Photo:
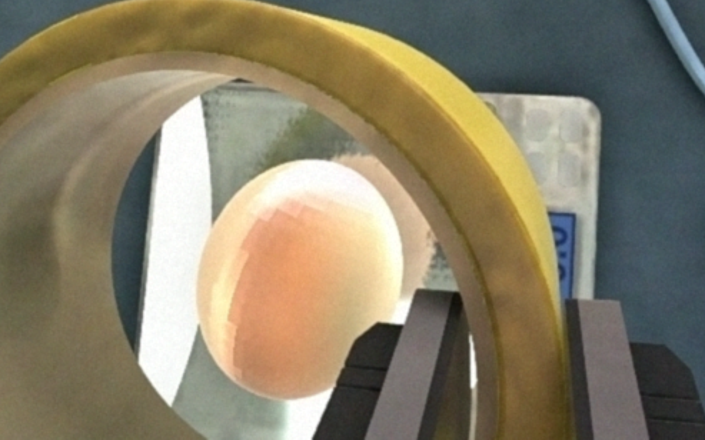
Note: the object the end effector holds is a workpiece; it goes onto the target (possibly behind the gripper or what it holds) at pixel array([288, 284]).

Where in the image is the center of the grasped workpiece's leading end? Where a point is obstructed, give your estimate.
(291, 272)
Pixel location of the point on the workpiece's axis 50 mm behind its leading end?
(183, 358)
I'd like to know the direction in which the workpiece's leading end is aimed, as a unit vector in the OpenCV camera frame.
[0.29, -0.03, 0.96]
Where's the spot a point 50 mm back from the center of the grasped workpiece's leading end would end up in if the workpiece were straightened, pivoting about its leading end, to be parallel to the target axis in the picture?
(246, 308)
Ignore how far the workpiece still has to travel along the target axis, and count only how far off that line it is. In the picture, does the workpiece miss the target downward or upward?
It misses upward in the picture.
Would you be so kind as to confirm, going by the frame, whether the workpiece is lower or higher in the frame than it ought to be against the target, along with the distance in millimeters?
Higher, 4.0 mm
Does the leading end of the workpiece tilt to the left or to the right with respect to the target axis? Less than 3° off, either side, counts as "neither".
right
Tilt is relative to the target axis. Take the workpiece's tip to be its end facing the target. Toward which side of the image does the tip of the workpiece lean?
Right
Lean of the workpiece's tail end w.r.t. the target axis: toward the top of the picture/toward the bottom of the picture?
down
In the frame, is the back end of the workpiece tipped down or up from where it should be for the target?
down
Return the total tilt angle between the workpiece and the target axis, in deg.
13°
